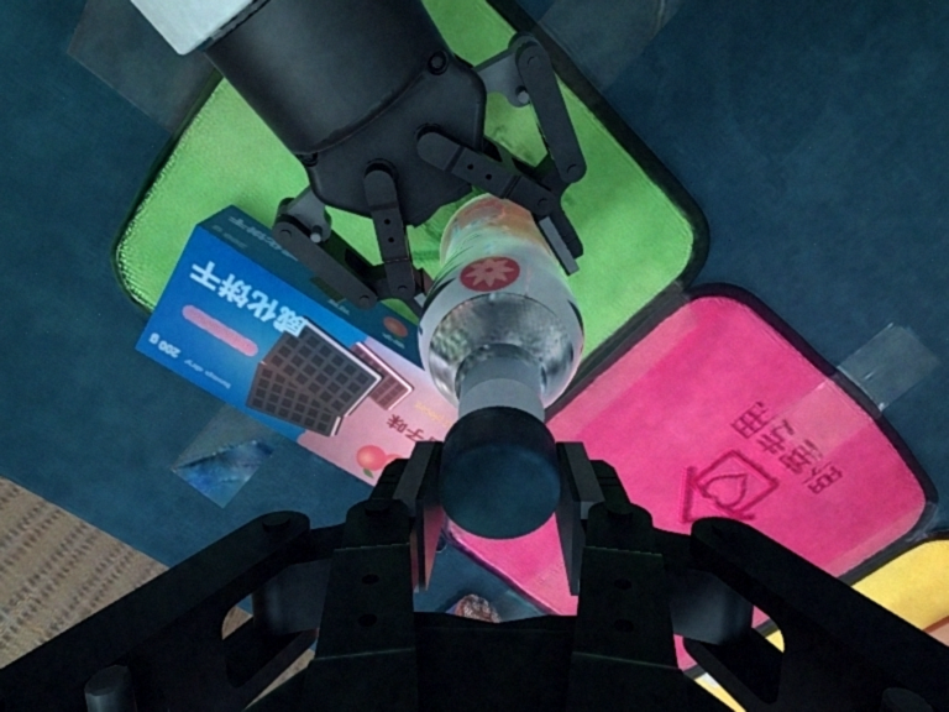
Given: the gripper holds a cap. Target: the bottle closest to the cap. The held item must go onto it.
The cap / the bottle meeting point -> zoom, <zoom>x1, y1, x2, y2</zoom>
<zoom>400, 330, 590, 520</zoom>
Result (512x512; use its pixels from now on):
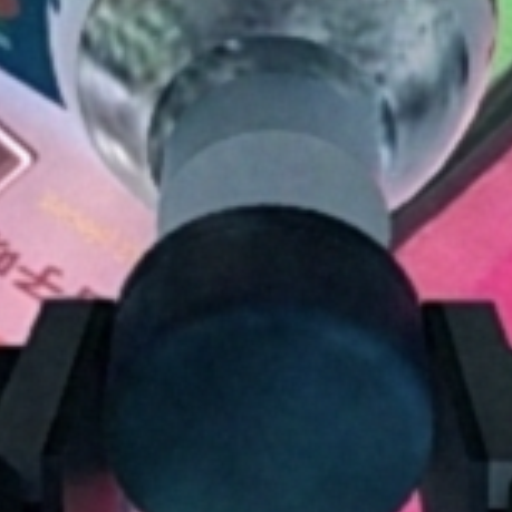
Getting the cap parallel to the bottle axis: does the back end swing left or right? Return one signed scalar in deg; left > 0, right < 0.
-1
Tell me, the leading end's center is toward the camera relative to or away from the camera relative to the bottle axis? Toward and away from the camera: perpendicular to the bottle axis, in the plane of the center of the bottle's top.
toward
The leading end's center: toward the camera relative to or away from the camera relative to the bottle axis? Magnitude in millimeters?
toward, 1.7 mm
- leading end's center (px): [268, 334]
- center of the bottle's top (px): [272, 233]
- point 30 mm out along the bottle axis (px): [274, 393]
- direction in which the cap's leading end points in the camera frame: [0.05, -0.44, 0.90]
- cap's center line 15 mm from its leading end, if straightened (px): [268, 428]
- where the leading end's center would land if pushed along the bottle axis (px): [267, 221]
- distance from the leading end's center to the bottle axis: 1.8 mm
